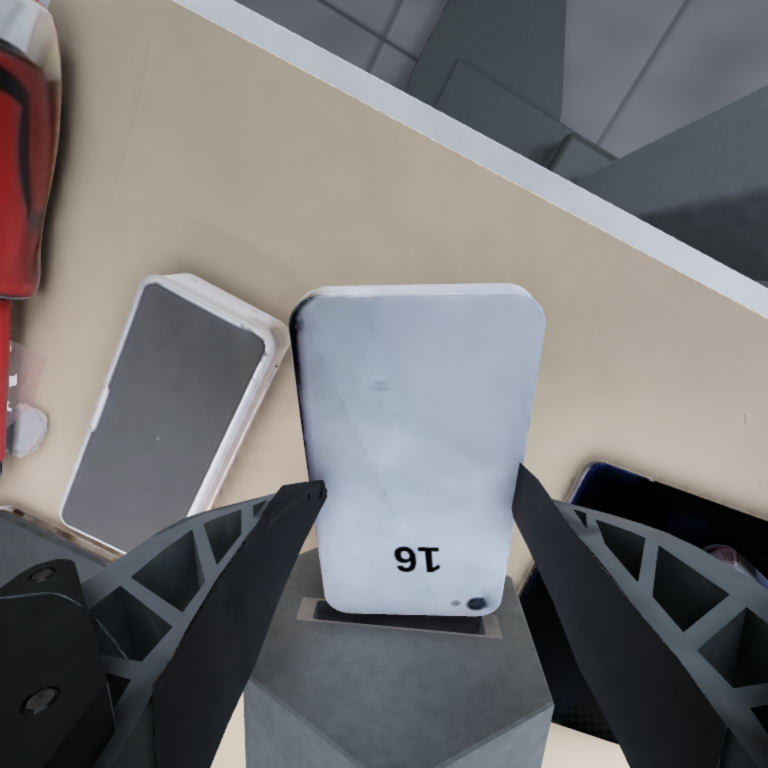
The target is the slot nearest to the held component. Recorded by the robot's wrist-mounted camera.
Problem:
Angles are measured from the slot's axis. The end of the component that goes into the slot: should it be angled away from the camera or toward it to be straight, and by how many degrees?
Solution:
Toward the camera, 13°
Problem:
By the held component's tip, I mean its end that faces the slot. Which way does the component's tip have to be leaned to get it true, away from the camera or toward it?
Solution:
Toward
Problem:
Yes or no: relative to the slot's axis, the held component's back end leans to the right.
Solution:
no
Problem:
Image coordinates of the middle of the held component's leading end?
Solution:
(411, 604)
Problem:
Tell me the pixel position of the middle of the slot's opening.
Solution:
(398, 617)
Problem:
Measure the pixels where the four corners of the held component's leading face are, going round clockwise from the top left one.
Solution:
(340, 593), (483, 596), (487, 617), (337, 613)
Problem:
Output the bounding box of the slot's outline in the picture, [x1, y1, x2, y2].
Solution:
[312, 600, 485, 635]
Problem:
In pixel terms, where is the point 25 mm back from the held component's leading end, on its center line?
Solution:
(411, 555)
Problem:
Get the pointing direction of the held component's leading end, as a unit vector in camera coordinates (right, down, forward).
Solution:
[0.03, 0.88, 0.47]
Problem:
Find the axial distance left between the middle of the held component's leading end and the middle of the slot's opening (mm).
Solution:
6 mm
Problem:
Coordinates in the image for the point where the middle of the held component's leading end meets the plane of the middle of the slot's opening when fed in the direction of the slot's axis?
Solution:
(410, 618)
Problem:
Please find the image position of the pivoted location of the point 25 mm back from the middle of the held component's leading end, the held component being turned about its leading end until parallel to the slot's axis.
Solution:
(417, 543)
